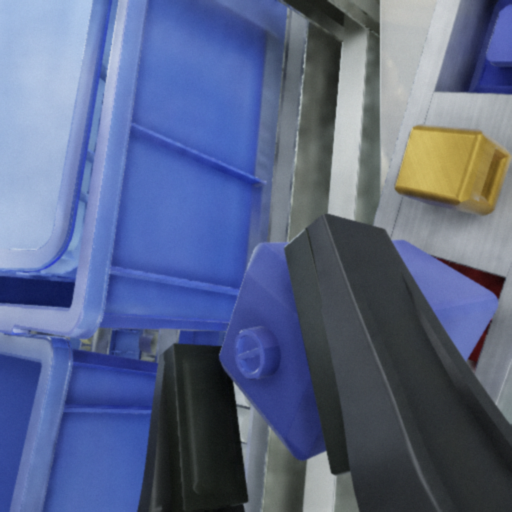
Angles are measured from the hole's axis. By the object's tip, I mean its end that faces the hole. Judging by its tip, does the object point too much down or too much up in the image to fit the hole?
up
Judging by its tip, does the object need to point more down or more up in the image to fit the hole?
down
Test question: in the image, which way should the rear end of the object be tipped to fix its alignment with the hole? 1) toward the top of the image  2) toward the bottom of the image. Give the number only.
1
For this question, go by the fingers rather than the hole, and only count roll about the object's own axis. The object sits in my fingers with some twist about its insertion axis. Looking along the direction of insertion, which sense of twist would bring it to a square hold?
Clockwise
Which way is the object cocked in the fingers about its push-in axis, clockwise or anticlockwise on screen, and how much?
anticlockwise, 32°
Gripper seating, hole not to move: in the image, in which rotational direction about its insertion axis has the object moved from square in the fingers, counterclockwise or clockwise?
Counterclockwise
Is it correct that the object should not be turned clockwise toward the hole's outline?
Yes
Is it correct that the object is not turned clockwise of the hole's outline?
No
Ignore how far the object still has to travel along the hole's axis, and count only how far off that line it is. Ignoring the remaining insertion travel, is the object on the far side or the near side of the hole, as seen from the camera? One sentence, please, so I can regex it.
It is on the near side.
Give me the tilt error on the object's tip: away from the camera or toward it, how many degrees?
Toward the camera, 7°
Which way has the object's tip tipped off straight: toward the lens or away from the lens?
Toward the lens, by 7°.
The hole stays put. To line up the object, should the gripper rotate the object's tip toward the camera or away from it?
Rotate the tip 7° away from the camera.
